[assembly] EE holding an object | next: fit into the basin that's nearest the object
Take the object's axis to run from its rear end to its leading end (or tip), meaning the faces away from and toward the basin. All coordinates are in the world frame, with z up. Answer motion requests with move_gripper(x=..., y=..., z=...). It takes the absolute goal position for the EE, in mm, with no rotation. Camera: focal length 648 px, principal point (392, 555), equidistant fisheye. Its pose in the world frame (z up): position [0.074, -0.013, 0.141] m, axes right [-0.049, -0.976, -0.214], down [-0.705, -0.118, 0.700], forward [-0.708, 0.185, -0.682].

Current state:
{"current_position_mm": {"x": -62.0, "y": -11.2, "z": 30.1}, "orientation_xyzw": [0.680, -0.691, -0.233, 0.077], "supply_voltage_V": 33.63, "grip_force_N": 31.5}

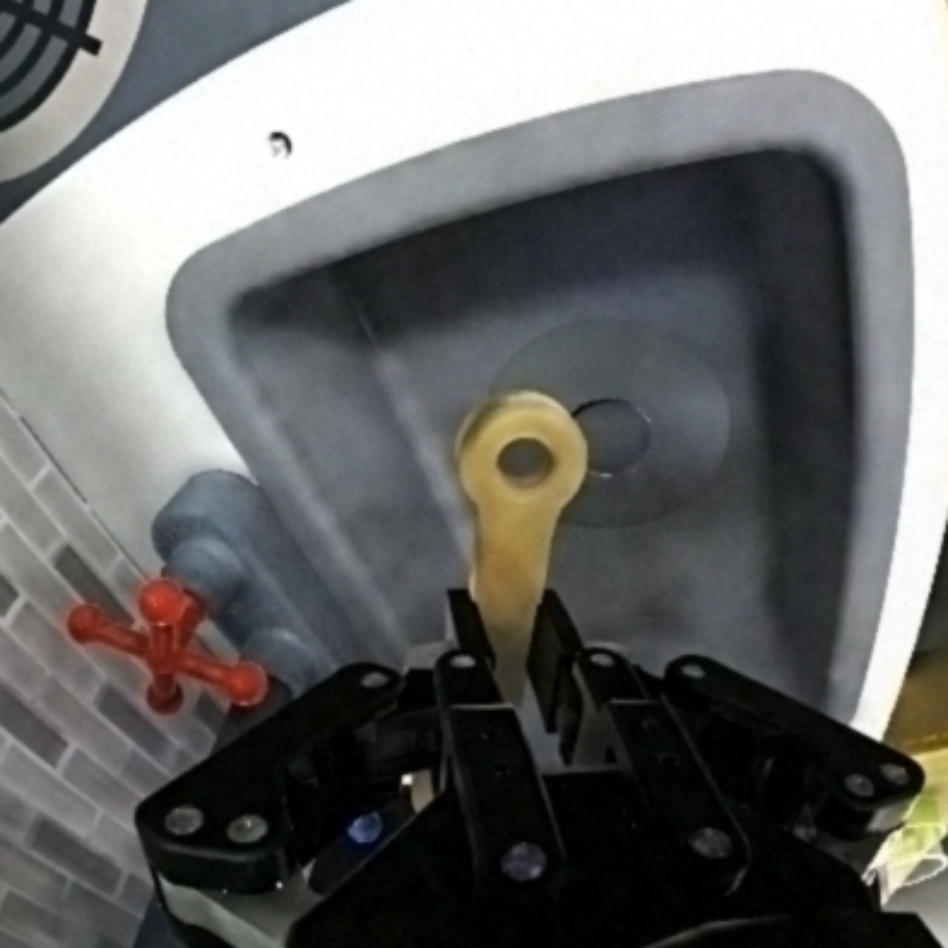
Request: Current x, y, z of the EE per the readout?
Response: {"x": -62.0, "y": -11.2, "z": 30.1}
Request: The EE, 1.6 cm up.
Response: move_gripper(x=-62.0, y=-11.2, z=46.1)
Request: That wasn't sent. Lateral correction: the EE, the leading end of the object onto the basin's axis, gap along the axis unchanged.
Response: move_gripper(x=-49.4, y=-39.9, z=30.1)
